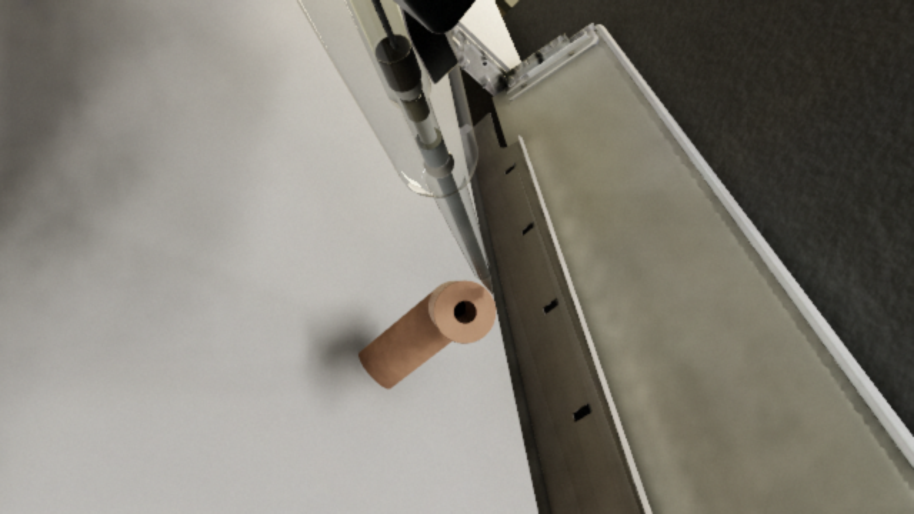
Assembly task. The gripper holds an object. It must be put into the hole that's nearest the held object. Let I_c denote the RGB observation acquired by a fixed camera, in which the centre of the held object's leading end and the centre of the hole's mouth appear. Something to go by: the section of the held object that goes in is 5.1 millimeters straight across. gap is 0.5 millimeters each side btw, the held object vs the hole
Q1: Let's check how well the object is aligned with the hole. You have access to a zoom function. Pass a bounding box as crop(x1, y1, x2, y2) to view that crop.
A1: crop(410, 200, 560, 350)
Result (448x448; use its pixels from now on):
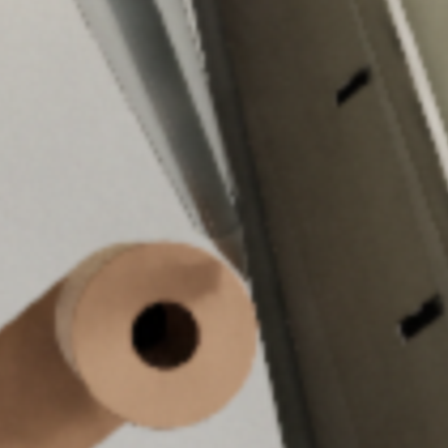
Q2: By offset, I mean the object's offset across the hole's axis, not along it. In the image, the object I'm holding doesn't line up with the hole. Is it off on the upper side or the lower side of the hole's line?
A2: upper
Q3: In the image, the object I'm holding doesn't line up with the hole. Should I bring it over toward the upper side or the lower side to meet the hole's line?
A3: lower
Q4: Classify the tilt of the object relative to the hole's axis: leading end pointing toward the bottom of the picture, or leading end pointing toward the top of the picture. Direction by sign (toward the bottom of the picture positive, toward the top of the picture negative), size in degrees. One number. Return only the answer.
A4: 19.5
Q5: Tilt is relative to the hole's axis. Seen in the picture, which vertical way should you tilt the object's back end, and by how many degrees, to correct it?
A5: Down, 19.5°
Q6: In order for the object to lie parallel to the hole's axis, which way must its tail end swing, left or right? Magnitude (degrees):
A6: right, 15.0 degrees
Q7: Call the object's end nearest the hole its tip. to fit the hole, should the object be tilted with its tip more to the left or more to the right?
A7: left
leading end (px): [239, 269]
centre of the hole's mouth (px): [165, 335]
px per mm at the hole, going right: 11.2
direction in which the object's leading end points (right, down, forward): [0.18, 0.37, 0.91]
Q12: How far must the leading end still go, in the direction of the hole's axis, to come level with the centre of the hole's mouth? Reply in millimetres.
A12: Unclear when looking along the axis: about 0 to 5 mm. A side view would help.
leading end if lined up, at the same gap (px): [167, 336]
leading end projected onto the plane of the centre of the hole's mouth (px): [236, 269]
